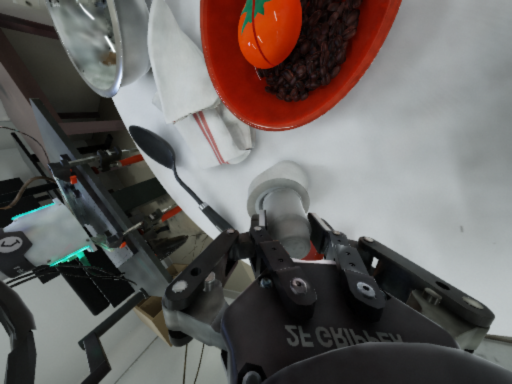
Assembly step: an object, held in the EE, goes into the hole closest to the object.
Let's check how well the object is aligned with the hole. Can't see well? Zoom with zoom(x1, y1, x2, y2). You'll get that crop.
zoom(200, 150, 340, 290)
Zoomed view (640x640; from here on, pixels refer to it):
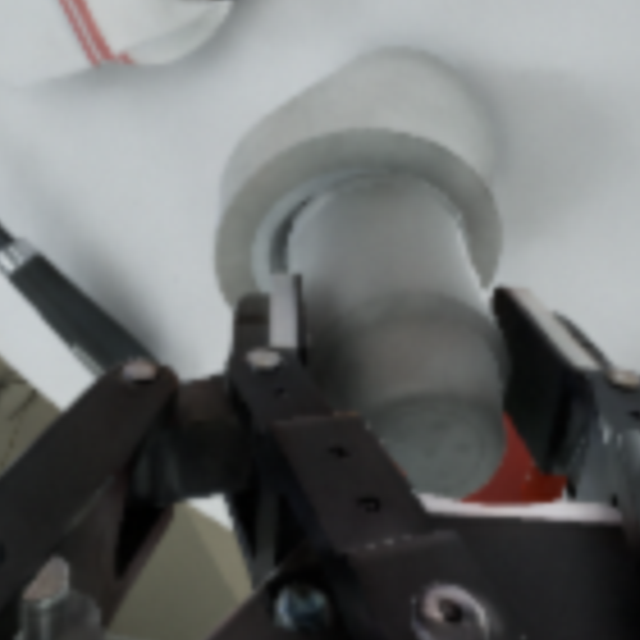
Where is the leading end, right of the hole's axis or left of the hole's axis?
right
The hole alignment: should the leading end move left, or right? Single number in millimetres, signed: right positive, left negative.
-5.3
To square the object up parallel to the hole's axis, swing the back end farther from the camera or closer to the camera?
farther
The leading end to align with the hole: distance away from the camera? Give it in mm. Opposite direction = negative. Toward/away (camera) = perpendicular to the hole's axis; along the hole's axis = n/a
3.4
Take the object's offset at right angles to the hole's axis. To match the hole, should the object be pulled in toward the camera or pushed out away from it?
Pushed out
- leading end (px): (376, 251)
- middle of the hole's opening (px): (356, 259)
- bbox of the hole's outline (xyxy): [268, 184, 445, 325]
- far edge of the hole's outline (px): (371, 324)
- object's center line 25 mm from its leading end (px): (388, 304)
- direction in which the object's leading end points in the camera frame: [0.03, -0.41, 0.91]
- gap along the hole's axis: 2.8 mm
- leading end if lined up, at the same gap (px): (358, 265)
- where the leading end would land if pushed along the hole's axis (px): (374, 244)
